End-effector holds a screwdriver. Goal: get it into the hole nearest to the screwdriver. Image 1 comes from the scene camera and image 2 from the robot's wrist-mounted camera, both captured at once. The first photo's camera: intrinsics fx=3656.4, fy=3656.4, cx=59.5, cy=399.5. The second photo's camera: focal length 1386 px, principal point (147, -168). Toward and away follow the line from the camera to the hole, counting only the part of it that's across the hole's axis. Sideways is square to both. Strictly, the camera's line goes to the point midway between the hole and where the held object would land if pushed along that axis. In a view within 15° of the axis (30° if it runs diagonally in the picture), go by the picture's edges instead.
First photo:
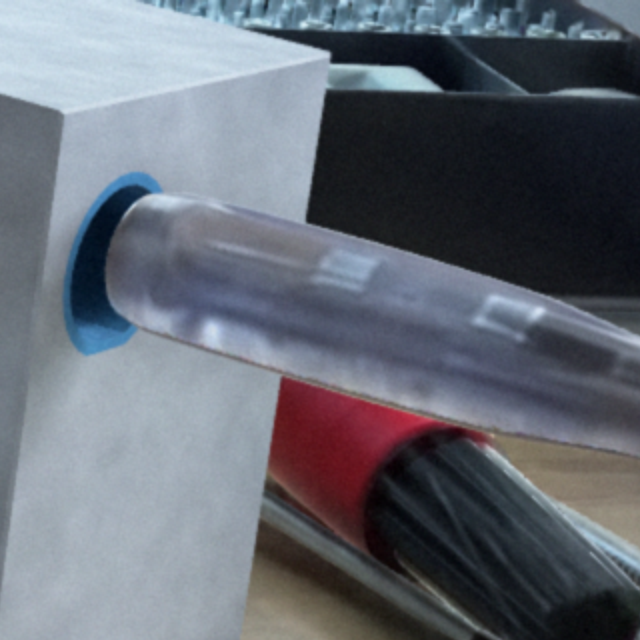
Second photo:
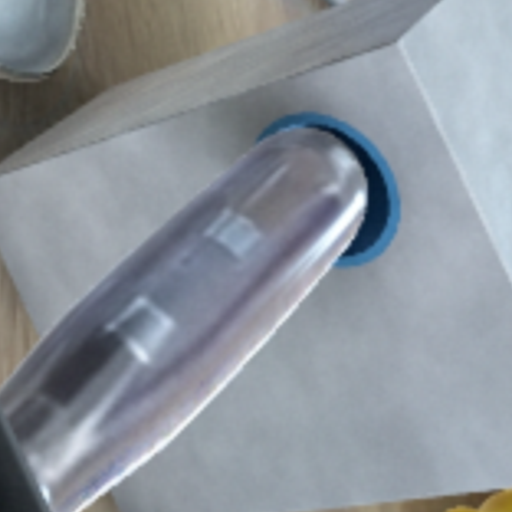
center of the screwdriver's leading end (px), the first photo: (131, 252)
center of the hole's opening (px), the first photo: (117, 265)
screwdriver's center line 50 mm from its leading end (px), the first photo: (508, 364)
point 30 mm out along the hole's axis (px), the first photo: (335, 332)
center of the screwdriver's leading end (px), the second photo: (319, 176)
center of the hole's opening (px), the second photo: (322, 190)
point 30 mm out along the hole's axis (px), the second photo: (216, 299)
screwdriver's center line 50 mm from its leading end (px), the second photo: (118, 373)
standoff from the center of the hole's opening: 3.5 mm
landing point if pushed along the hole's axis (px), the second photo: (330, 165)
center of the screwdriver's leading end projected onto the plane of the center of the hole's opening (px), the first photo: (106, 244)
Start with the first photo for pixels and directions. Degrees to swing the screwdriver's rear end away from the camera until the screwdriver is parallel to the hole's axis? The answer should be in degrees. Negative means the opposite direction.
1
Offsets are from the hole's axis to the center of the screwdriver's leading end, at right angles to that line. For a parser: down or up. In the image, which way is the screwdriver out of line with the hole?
up
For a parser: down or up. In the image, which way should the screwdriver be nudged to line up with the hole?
down
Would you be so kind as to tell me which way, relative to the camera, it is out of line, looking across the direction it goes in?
Toward the camera
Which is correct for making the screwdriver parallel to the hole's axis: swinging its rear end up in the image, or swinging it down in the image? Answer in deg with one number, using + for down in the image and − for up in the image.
0
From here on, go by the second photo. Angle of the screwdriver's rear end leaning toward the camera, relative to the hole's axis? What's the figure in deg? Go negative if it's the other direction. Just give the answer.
1
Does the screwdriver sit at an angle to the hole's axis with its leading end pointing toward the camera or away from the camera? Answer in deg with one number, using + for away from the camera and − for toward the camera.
1
